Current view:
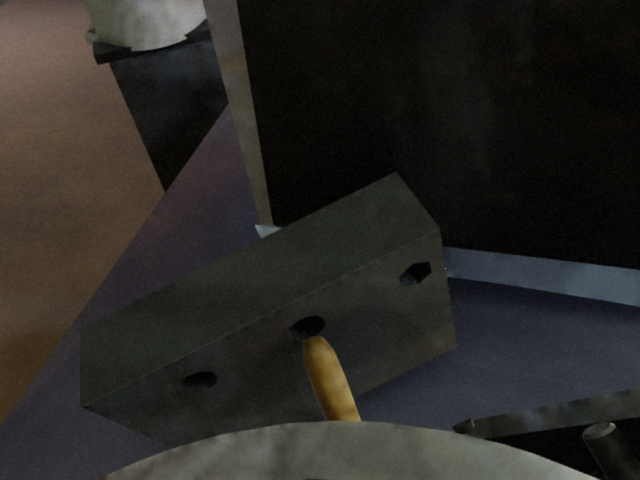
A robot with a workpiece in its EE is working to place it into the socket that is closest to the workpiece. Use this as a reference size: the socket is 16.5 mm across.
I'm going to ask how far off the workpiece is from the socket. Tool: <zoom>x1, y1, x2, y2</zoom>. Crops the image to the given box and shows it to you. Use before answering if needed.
<zoom>240, 290, 390, 440</zoom>
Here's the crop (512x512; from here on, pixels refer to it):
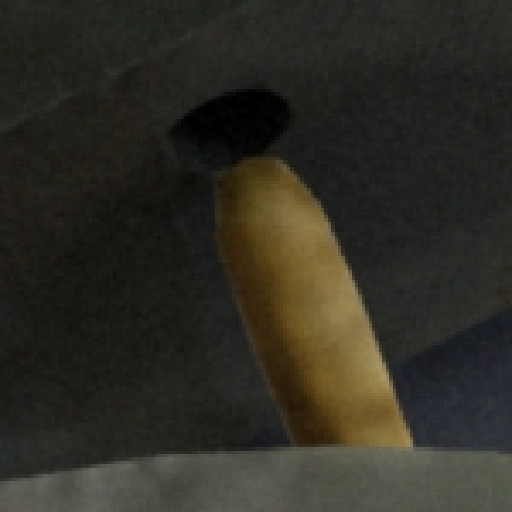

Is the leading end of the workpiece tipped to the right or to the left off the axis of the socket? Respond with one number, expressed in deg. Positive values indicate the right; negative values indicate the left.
1

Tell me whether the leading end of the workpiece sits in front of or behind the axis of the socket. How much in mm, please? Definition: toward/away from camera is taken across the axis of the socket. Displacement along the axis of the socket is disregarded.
2.7 mm behind

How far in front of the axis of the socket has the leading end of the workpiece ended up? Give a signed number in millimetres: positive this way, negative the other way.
-2.7

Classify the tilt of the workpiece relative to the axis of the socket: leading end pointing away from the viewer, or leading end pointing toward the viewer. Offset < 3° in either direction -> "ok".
ok

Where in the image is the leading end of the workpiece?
(245, 166)

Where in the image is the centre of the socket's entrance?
(227, 132)

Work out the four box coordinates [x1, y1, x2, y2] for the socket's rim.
[163, 89, 290, 173]

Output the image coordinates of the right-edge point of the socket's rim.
(290, 105)

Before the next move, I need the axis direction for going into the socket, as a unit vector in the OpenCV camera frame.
[-0.34, -0.68, 0.65]

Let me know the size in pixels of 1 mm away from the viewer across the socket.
4.3

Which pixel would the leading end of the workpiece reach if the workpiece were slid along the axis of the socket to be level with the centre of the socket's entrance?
(235, 141)
